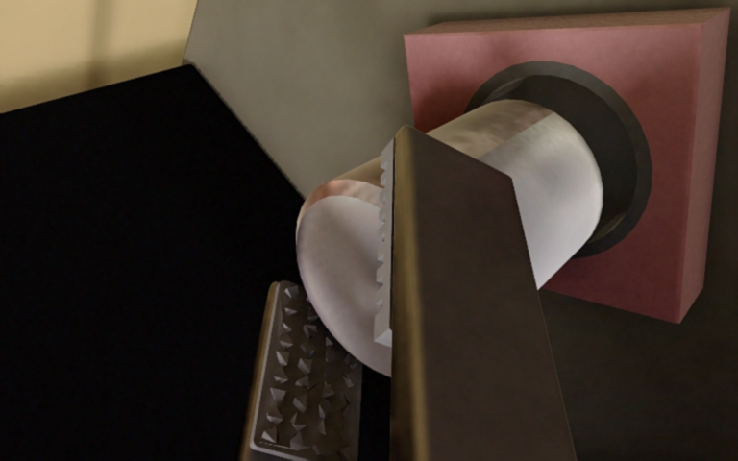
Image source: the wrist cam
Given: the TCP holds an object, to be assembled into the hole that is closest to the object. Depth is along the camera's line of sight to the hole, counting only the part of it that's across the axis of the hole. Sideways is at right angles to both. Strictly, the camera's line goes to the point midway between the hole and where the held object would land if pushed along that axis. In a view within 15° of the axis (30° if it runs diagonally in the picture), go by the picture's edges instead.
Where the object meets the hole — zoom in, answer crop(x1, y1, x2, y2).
crop(300, 40, 690, 430)
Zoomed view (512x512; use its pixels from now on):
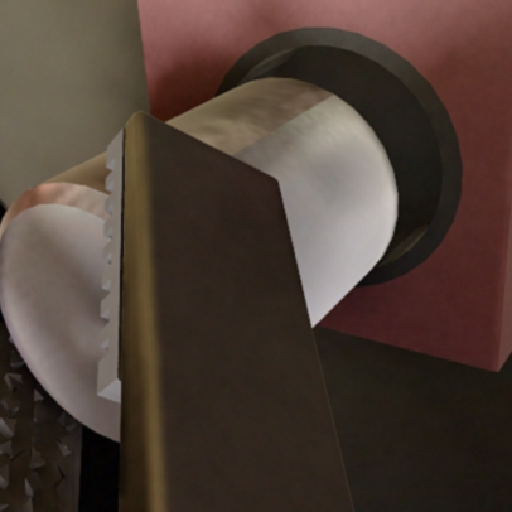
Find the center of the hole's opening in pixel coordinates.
(320, 164)
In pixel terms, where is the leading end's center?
(288, 187)
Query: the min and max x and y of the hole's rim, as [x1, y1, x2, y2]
[220, 45, 441, 271]
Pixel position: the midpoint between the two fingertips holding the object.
(100, 263)
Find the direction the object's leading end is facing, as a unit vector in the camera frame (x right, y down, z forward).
[0.66, -0.40, 0.64]
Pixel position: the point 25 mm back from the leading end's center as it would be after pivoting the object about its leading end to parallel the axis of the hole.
(218, 236)
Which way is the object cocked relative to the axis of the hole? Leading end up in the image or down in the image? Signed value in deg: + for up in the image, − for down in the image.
0.2
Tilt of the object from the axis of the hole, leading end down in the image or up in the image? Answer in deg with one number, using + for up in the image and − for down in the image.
0.2
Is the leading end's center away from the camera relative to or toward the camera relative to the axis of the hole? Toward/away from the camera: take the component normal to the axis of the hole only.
away
